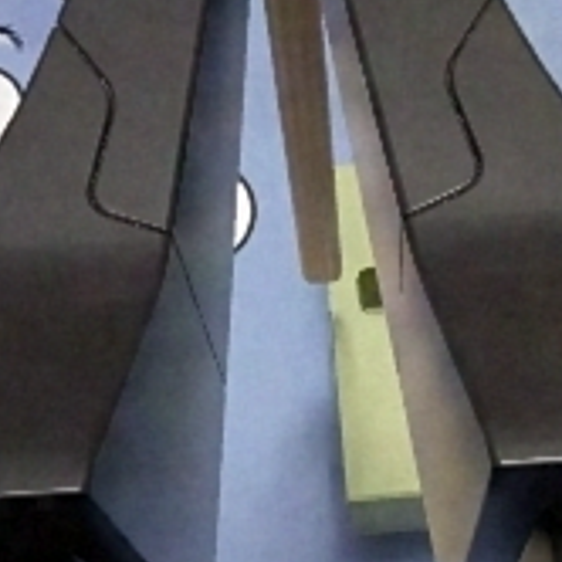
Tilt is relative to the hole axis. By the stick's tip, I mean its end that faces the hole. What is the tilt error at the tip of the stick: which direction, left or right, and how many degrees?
Left, 2°
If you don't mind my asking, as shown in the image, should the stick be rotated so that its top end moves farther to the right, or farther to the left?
Its top end should move 2° farther to the left.
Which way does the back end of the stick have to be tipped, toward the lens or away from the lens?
Toward the lens
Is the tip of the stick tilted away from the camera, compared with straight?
No
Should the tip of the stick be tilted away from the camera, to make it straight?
Yes
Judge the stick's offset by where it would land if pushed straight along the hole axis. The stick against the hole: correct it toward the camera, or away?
away
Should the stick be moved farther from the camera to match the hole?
Yes
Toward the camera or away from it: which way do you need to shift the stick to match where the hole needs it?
Away
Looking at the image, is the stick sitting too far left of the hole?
Yes
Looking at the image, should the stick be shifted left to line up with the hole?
No
